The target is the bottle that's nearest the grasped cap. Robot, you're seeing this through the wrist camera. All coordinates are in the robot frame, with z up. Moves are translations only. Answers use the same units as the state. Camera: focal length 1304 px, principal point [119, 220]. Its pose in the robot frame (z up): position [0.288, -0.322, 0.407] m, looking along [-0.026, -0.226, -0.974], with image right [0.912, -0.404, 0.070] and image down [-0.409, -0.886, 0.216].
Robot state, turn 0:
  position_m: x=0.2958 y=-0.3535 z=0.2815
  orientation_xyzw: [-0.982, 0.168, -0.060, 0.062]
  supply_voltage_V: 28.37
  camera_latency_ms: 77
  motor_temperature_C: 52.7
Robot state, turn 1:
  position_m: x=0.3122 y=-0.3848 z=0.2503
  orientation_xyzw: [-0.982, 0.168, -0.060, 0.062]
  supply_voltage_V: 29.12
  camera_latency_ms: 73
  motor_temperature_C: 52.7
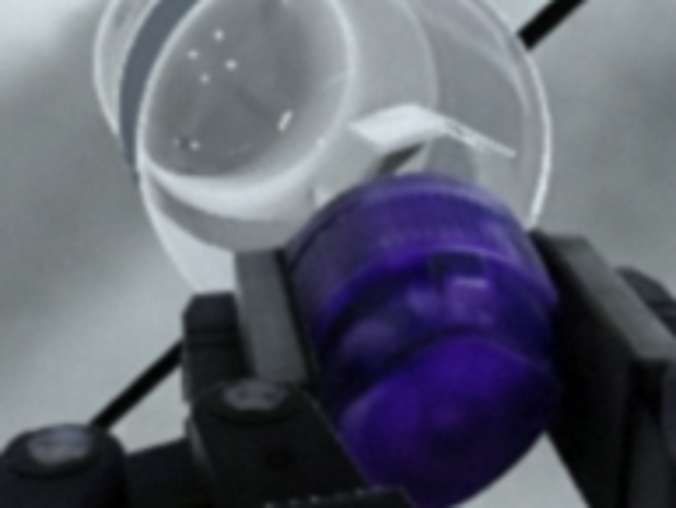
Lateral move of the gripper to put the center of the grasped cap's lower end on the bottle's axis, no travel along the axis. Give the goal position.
x=0.3223 y=-0.3839 z=0.2503

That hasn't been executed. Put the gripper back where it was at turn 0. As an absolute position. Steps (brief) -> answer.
Now at x=0.3122 y=-0.3848 z=0.2503
Move by x=-0.0164 y=0.0313 z=0.0312
x: 0.3122 - 0.0164 = 0.2958
y: -0.3848 + 0.0313 = -0.3535
z: 0.2503 + 0.0312 = 0.2815
Answer: x=0.2958 y=-0.3535 z=0.2815

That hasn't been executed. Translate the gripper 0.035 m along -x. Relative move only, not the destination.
x=-0.0350 y=0.0000 z=0.0000
